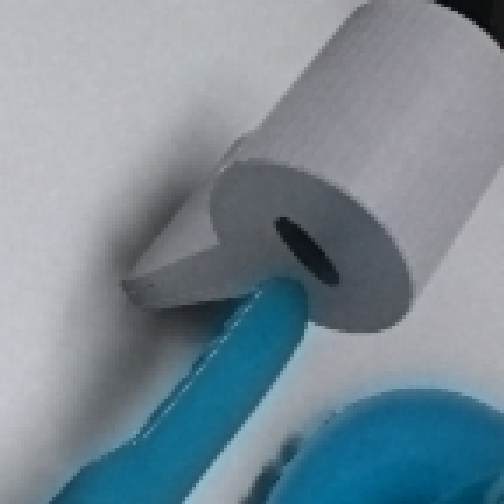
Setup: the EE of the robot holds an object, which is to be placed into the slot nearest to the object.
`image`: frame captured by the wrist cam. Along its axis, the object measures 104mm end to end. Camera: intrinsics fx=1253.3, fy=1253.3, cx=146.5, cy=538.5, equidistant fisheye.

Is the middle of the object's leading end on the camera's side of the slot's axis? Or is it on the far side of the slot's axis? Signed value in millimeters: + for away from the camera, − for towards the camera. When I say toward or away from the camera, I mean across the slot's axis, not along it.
6.5
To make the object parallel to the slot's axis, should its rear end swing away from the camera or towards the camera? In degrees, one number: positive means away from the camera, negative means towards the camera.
11
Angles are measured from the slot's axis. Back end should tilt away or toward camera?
away
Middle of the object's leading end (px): [299, 286]
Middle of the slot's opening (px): [307, 251]
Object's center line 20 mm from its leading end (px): [241, 362]
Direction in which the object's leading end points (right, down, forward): [0.51, -0.69, 0.50]
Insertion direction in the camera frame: [0.54, -0.77, 0.33]
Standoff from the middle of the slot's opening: 2.1 mm
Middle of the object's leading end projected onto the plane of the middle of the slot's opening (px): [306, 277]
